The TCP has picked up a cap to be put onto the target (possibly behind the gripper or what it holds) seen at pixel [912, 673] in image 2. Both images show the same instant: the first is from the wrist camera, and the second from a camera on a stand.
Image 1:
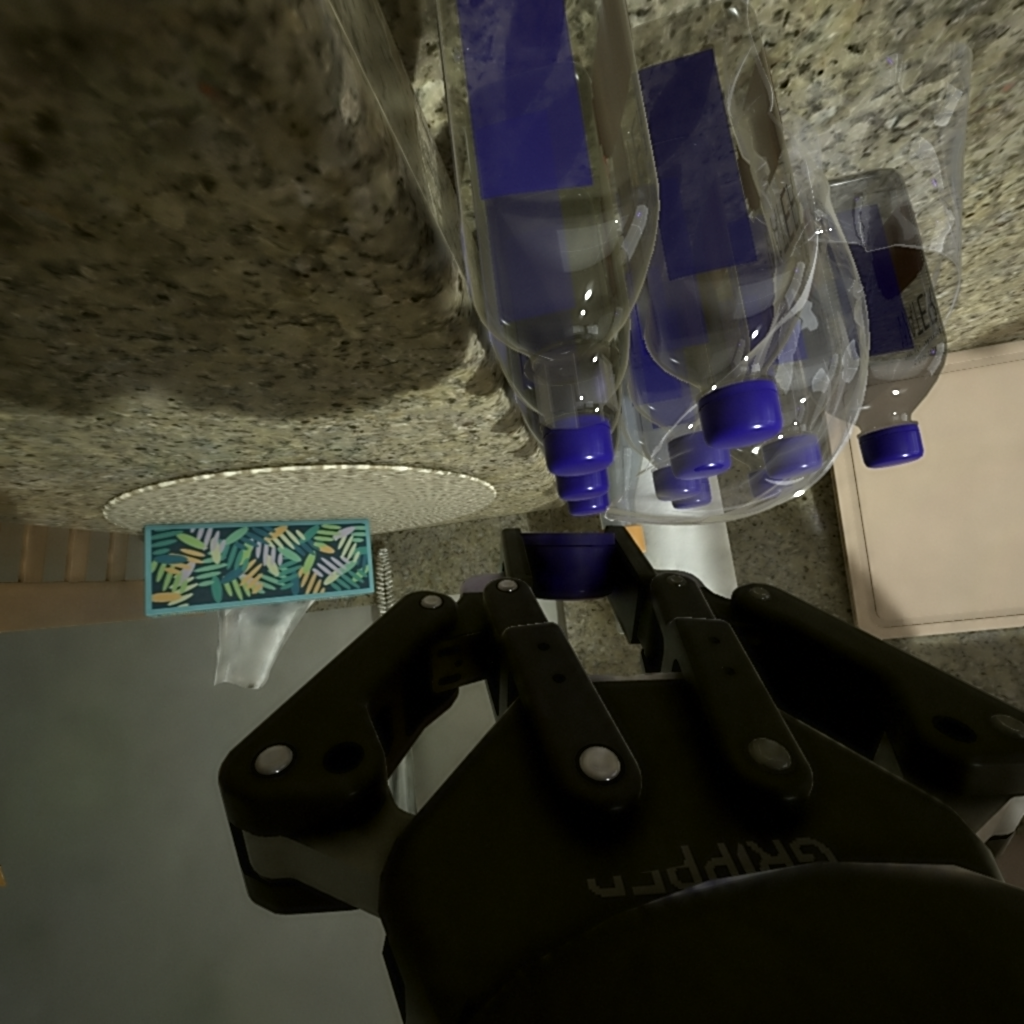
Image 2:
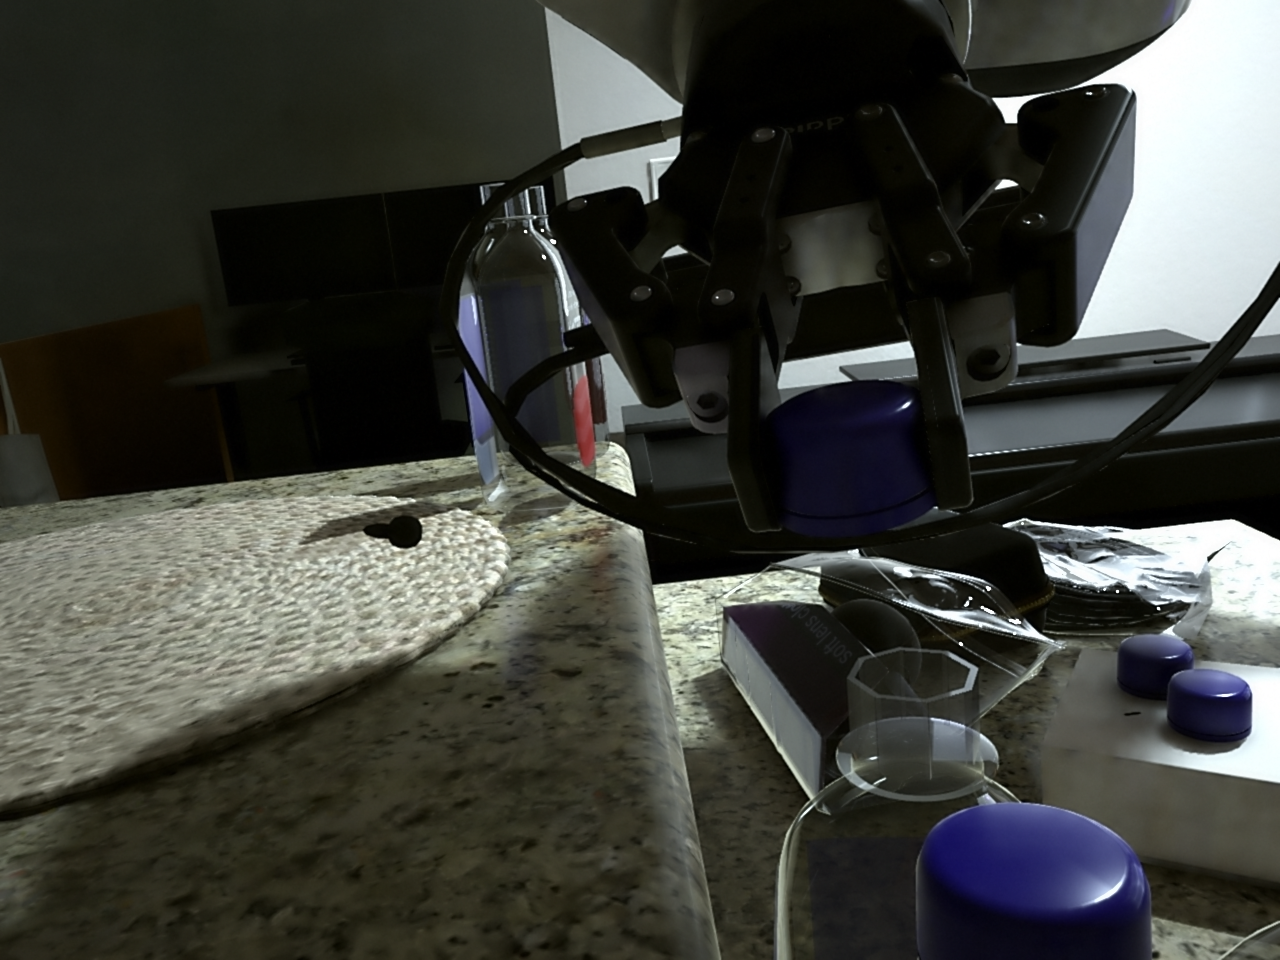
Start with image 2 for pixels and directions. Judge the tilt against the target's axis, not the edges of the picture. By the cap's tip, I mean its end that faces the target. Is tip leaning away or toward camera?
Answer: away
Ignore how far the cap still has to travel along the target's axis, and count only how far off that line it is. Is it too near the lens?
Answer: Yes
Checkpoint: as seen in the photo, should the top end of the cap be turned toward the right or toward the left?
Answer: right
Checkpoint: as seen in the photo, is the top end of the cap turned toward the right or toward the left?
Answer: left
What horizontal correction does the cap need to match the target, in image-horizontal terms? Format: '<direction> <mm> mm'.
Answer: right 8.6 mm
